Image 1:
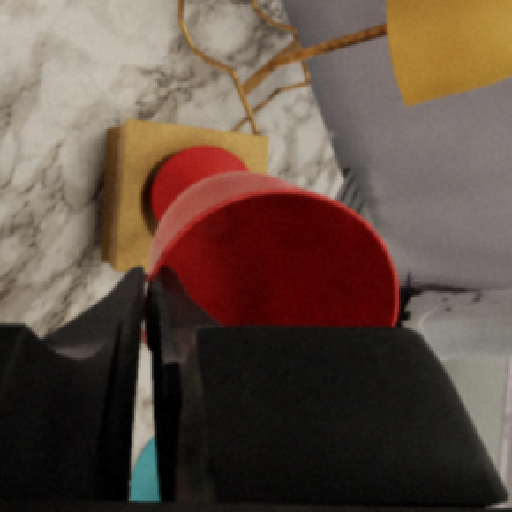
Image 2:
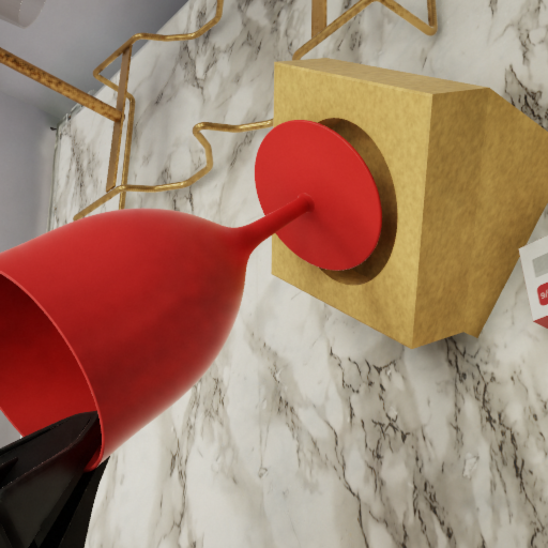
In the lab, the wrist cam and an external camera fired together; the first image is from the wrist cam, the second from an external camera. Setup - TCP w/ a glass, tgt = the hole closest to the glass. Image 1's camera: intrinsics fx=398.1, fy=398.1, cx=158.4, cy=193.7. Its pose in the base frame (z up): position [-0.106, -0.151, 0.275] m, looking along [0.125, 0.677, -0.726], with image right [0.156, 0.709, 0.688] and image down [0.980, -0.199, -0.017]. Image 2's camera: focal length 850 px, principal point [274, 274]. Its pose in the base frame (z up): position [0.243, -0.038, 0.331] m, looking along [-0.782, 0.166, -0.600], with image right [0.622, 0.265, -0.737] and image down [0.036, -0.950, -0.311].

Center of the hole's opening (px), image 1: [192, 202]
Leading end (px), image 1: [203, 197]
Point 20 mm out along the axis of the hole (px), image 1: [201, 202]
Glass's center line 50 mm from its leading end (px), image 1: [214, 216]
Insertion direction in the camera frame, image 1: [-0.23, -0.01, 0.97]
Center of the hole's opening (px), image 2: [339, 203]
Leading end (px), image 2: [316, 196]
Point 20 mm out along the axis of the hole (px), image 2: [306, 209]
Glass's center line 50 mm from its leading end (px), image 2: [246, 238]
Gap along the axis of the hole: 11.0 mm
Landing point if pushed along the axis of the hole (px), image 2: [334, 193]
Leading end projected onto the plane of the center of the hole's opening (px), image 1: [198, 197]

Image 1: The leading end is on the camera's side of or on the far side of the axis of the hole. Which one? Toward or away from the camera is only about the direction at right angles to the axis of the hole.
Far side

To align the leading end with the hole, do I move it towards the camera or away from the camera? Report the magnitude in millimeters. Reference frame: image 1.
Towards, 3.9 mm

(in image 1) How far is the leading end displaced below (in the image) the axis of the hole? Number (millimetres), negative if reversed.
-4.1

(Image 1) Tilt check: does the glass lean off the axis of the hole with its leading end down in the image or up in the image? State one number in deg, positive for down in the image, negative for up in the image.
-13

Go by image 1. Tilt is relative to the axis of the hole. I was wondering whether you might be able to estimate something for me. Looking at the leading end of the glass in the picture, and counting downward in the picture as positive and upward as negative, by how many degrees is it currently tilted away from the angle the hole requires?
-13°

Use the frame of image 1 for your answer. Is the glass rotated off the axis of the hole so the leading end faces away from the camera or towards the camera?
Away

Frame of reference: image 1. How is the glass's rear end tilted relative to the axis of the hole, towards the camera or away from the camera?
Towards
